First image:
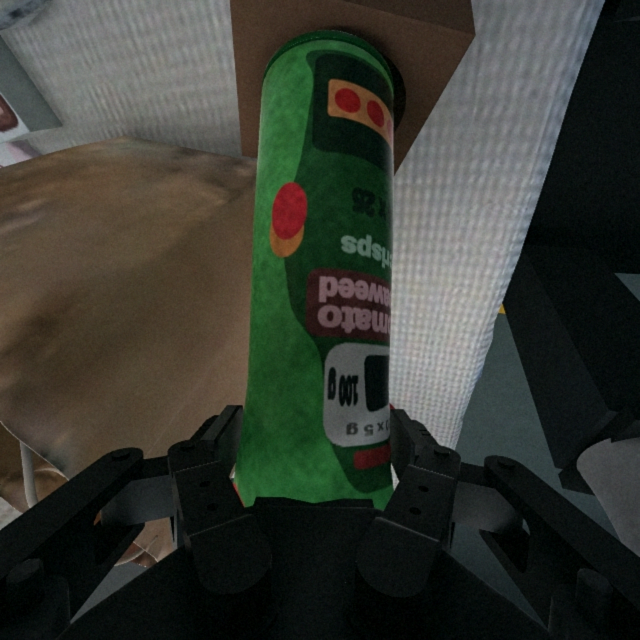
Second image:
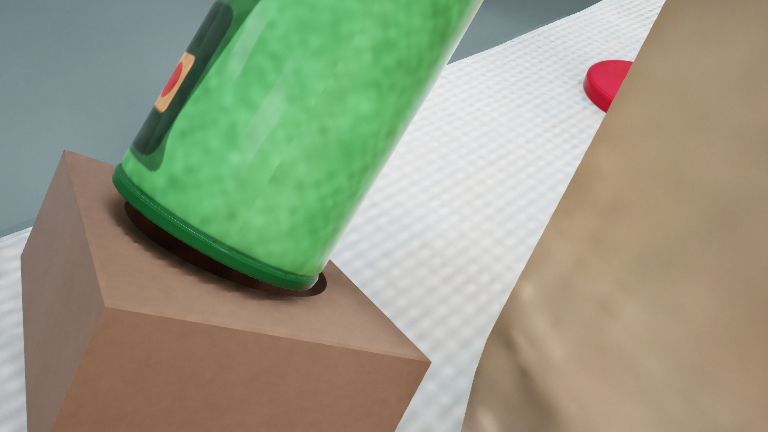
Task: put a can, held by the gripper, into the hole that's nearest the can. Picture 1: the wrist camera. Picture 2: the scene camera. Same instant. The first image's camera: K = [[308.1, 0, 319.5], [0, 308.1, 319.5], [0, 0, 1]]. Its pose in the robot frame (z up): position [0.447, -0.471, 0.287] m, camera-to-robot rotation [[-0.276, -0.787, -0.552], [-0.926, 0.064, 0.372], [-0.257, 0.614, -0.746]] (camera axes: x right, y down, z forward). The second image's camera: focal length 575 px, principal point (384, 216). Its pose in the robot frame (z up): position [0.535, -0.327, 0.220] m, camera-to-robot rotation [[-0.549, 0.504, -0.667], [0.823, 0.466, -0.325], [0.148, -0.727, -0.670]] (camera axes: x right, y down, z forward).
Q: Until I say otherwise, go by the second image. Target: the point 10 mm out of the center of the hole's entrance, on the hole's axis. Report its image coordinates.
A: (244, 214)

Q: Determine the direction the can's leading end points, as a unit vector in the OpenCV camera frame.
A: [-0.53, 0.85, 0.03]

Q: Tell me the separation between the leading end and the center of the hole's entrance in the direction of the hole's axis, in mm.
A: 6 mm

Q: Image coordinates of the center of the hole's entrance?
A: (231, 241)

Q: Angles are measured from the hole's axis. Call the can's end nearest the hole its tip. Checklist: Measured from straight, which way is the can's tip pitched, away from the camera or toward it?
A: The tip is pitched 4.7° toward the camera.

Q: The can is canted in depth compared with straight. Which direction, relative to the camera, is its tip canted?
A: Toward the camera

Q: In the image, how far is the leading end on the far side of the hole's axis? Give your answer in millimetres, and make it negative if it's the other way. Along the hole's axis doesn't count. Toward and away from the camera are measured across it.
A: -14

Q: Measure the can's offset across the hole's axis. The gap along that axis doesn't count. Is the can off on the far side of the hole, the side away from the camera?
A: No

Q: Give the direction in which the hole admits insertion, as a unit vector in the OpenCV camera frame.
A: [-0.45, 0.88, 0.14]

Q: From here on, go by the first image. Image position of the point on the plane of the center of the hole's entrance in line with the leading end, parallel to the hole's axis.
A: (328, 88)

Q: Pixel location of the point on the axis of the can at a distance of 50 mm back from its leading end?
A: (324, 185)

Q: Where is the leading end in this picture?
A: (327, 96)

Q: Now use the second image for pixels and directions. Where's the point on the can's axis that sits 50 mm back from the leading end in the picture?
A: (304, 88)

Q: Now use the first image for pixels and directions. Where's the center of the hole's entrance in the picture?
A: (342, 110)

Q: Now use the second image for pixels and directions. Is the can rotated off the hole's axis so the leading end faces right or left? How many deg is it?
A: left, 6.3 degrees

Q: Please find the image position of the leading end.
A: (217, 230)

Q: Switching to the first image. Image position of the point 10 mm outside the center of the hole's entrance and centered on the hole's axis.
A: (342, 124)

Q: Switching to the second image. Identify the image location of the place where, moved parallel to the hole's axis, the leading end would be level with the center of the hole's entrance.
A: (210, 247)

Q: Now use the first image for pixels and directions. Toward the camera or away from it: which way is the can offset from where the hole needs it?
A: Toward

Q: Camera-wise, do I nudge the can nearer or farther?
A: farther
